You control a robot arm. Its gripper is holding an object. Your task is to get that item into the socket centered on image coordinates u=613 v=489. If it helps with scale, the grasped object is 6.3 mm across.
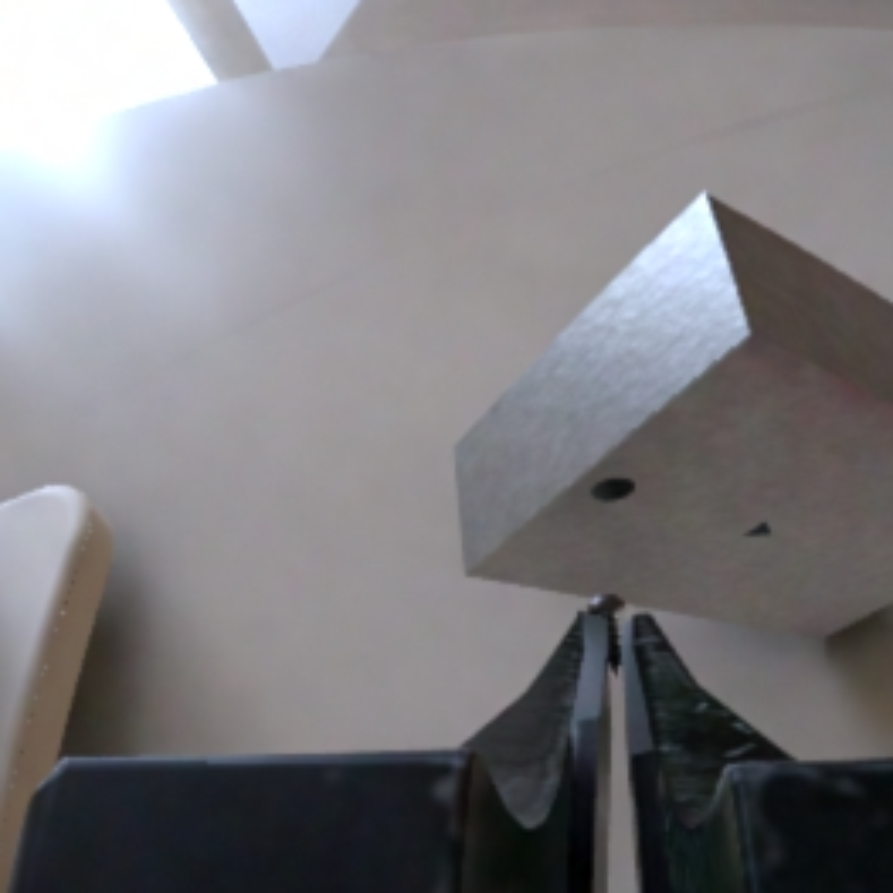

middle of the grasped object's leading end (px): (603, 597)
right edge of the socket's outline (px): (635, 485)
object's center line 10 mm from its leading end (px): (613, 658)
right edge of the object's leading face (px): (623, 594)
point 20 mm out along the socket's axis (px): (633, 607)
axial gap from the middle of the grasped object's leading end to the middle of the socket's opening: 13 mm
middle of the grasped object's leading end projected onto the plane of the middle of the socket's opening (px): (592, 528)
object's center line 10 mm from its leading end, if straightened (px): (613, 655)
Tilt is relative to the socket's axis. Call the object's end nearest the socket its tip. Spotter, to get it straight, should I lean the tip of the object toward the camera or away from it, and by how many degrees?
Away from the camera, 12°
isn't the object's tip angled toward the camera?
yes
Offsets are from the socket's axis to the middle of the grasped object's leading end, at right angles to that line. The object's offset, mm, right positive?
-4 mm
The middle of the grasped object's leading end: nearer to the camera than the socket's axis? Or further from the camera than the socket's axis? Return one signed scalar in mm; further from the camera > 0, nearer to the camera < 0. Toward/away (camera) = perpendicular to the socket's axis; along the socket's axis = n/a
12
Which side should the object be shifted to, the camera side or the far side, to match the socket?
The camera side, 12 mm.
